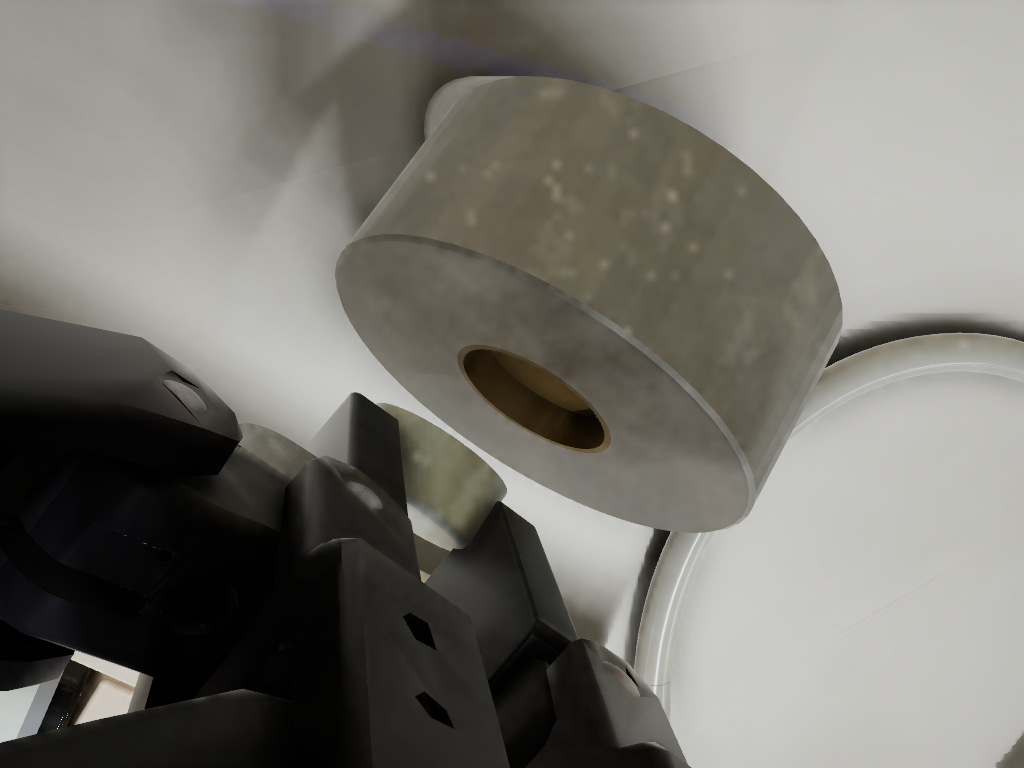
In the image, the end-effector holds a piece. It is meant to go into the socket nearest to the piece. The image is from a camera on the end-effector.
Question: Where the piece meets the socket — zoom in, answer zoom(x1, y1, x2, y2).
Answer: zoom(220, 100, 710, 590)
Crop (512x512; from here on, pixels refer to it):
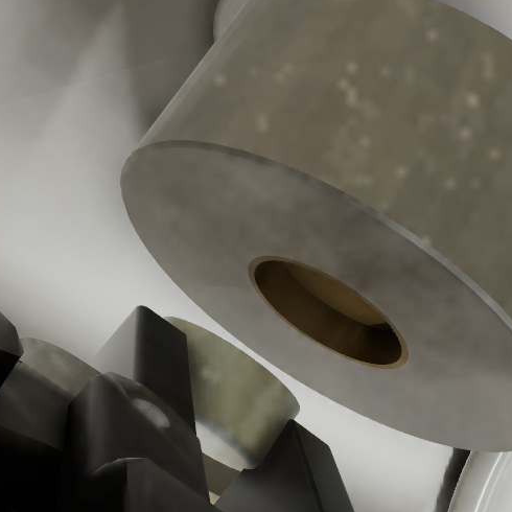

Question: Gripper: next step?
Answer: Tilt the piece's tail end 3.4° to the near side, pivoting on its leading end. Move the piece 7 mm right and 11 mm to the far side. Then push it straight in.
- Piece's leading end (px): [229, 365]
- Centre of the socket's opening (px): [326, 314]
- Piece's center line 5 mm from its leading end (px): [208, 397]
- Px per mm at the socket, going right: 6.9
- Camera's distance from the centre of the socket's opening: 16.7 cm
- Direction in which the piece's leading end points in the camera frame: [0.53, -0.80, 0.30]
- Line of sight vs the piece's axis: 77.4°
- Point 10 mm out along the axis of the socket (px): [291, 370]
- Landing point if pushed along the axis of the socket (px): [297, 262]
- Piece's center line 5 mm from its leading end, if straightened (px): [209, 396]
